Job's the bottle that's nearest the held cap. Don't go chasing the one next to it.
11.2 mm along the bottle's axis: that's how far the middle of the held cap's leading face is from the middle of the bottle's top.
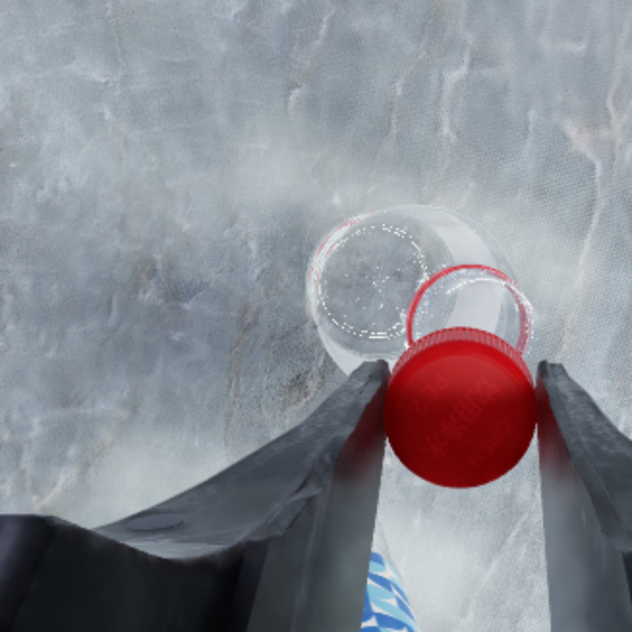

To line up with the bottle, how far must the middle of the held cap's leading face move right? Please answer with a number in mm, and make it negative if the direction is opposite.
+7.7
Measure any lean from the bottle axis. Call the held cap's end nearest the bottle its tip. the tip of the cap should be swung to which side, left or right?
left
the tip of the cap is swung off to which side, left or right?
right
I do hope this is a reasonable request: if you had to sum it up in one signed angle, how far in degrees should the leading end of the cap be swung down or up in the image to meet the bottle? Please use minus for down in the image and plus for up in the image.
-4.5°
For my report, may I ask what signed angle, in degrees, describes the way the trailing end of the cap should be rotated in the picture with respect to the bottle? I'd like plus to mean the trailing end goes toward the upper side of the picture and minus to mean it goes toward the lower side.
+4.5°
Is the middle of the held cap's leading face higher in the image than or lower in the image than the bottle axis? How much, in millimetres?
Lower, 10.9 mm
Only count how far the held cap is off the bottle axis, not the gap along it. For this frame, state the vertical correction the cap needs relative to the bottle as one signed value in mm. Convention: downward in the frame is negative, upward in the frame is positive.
+10.9 mm
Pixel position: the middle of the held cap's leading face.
[460, 399]
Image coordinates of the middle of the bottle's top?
[484, 334]
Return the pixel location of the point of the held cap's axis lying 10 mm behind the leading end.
[460, 416]
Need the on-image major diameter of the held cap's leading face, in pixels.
149 px
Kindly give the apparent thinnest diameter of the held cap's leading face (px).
143 px
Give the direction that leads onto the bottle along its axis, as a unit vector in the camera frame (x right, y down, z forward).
[-0.28, -0.07, 0.96]
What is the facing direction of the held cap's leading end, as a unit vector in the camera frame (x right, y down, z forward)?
[-0.04, -0.15, 0.99]
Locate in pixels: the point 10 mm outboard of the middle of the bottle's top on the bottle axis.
[497, 340]
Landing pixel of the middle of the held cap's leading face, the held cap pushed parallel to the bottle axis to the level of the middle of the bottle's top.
[448, 388]
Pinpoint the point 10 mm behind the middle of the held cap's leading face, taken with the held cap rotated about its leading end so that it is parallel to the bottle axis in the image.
[473, 411]
